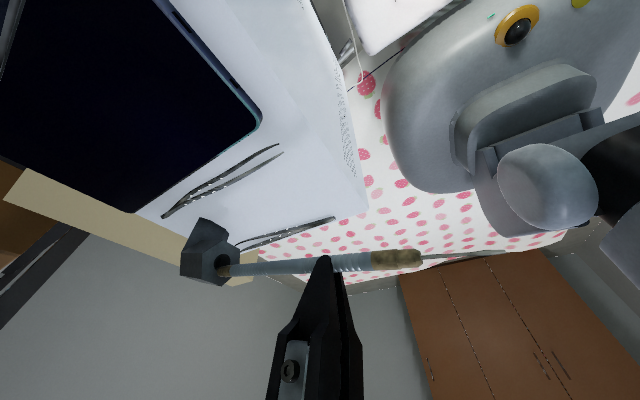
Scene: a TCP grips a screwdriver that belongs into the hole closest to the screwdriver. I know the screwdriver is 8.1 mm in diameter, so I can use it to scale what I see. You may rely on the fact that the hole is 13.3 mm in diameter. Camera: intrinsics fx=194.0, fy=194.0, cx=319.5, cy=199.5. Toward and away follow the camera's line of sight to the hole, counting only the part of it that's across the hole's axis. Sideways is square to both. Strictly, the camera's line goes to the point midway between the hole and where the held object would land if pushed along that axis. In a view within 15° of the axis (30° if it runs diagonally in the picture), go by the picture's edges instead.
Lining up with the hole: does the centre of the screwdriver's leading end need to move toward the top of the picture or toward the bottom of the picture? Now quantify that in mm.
up, 6.5 mm
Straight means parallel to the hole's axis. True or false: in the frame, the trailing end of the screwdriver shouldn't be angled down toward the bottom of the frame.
False
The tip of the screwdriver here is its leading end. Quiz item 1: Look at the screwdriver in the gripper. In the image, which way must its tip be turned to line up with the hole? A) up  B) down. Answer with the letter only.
A
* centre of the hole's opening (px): (222, 262)
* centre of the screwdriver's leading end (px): (220, 271)
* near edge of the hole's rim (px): (214, 261)
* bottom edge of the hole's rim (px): (219, 271)
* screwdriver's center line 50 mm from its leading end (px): (264, 268)
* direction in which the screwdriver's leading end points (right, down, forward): [-0.82, 0.23, 0.53]
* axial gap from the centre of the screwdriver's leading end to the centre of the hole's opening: 1.4 mm
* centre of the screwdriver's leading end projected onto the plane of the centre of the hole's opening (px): (219, 271)
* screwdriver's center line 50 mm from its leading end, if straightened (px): (264, 277)
